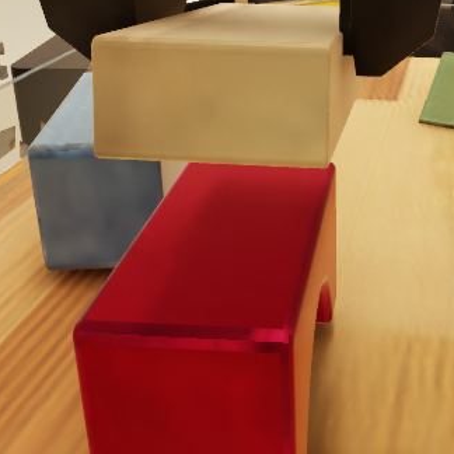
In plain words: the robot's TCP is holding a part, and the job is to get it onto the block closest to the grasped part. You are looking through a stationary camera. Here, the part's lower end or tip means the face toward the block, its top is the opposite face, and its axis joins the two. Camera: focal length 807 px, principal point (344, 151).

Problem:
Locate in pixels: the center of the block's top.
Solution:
(229, 225)

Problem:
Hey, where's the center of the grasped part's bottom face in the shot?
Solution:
(261, 111)

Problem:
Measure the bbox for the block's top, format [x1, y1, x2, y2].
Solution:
[64, 153, 337, 339]

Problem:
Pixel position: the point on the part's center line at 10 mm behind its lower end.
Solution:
(261, 41)

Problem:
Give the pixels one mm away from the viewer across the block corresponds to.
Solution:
2.8

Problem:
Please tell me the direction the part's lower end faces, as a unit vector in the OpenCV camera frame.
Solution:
[-0.02, 0.97, 0.24]

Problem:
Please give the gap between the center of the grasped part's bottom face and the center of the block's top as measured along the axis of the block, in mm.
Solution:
21.7

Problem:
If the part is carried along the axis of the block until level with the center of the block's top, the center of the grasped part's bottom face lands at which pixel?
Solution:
(266, 247)

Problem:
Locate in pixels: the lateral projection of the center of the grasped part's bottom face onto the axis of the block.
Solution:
(222, 96)

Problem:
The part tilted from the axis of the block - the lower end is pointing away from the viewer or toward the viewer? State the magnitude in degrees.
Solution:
7° toward

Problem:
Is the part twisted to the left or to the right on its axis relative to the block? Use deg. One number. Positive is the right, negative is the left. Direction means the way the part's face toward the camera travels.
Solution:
0

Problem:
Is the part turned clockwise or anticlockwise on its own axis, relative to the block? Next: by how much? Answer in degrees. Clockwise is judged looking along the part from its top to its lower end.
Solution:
0°

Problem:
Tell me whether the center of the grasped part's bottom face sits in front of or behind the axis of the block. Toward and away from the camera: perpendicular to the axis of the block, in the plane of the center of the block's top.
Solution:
in front

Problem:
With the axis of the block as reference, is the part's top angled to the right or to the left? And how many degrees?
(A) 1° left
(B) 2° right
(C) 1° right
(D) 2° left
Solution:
B

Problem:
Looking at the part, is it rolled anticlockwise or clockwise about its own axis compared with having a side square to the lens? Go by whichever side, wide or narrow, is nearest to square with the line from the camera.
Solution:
clockwise

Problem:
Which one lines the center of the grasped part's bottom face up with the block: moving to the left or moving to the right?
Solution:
left

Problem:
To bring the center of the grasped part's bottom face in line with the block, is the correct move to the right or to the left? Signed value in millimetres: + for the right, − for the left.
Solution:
-5.6
